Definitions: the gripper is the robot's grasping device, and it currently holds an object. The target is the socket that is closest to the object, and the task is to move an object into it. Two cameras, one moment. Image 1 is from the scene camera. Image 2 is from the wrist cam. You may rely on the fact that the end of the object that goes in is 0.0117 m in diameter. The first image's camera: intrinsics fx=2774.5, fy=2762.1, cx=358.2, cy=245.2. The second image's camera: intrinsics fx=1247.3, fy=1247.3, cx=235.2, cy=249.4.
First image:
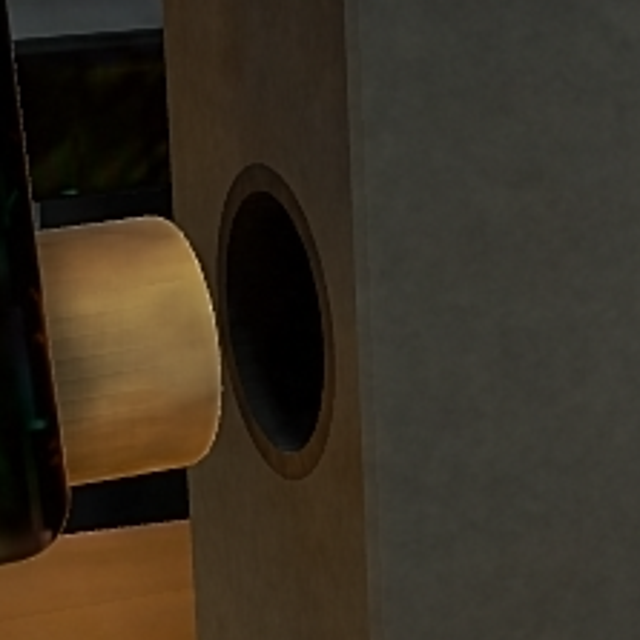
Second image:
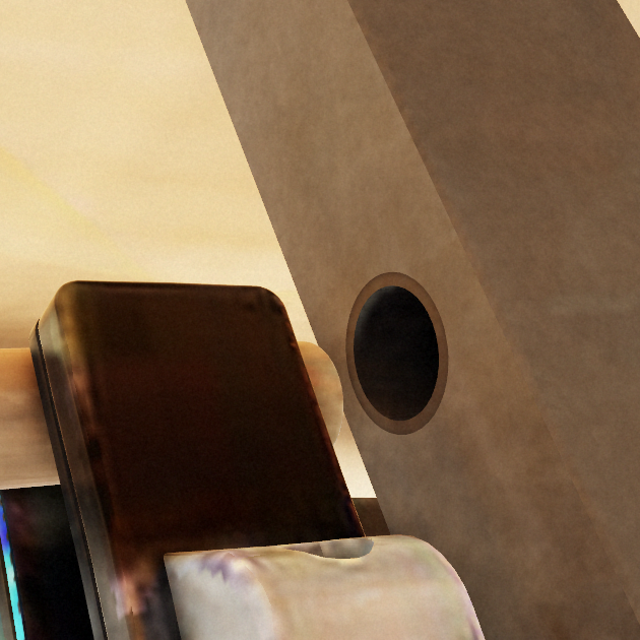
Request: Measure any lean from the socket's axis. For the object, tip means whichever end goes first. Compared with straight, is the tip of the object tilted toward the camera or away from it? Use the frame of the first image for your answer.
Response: The tip is tilted 2° toward the camera.

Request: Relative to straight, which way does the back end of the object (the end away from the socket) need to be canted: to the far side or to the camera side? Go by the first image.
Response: Camera side

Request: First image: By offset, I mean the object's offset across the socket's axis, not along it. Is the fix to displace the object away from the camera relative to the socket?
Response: Yes

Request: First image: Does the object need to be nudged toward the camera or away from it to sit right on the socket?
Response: Away from it

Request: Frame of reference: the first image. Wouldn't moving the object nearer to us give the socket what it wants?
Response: No
